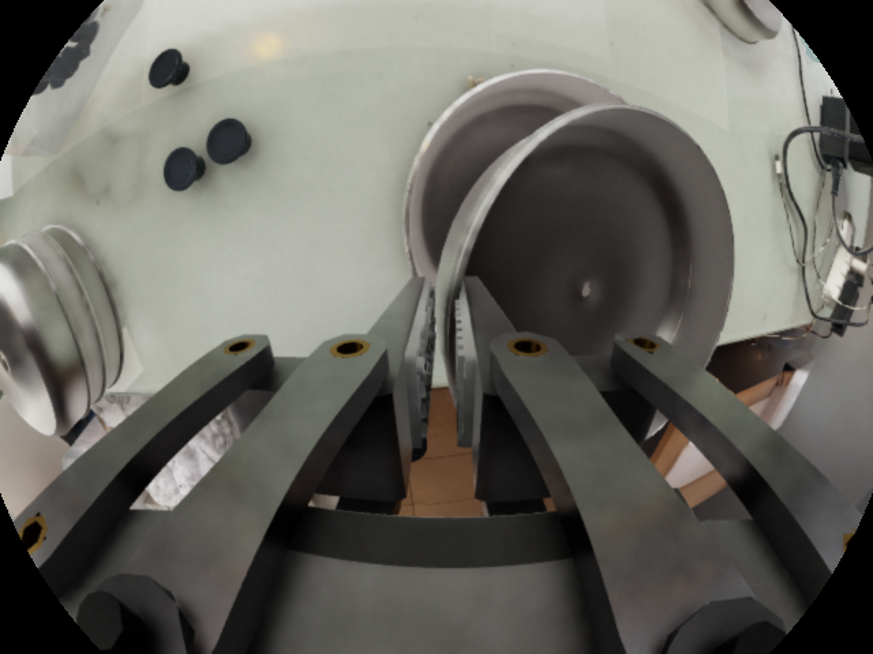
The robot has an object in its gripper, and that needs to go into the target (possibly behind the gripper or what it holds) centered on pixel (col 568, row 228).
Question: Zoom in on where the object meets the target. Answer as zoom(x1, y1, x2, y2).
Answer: zoom(340, 40, 870, 570)
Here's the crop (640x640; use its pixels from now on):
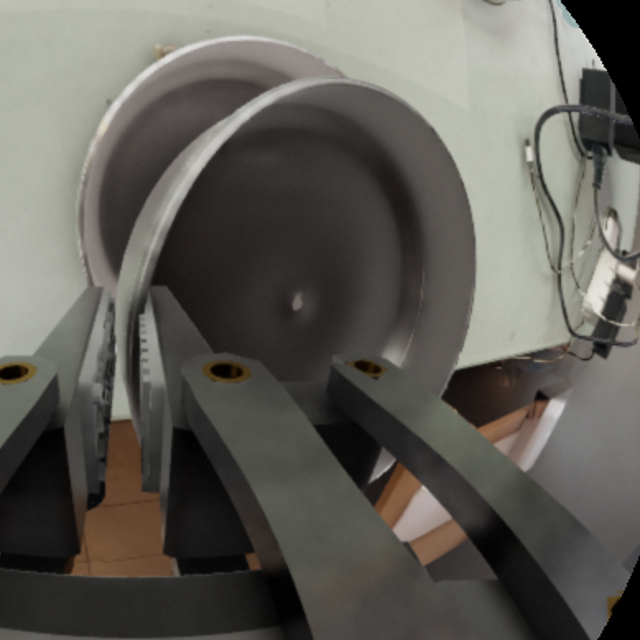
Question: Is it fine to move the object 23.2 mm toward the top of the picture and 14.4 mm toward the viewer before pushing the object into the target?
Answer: Not yet. Swing the object's back end 6.5° toward the bottom of the picture and 2.9° toward the viewer, pivoting on its leading end. Then make that move, and guide it straight in.
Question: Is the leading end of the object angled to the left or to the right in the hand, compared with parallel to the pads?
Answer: left
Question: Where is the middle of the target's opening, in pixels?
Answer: (276, 228)
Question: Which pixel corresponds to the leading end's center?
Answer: (295, 303)
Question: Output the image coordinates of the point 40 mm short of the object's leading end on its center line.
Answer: (367, 337)
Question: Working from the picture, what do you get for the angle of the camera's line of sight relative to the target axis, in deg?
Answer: 31.8°
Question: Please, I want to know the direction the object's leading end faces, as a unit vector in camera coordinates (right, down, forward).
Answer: [-0.22, -0.36, 0.91]
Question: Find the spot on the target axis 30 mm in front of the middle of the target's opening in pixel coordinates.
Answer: (319, 244)
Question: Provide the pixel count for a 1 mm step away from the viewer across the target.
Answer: 2.1
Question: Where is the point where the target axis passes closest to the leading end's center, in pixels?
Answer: (294, 235)
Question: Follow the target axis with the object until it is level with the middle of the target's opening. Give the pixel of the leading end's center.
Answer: (277, 291)
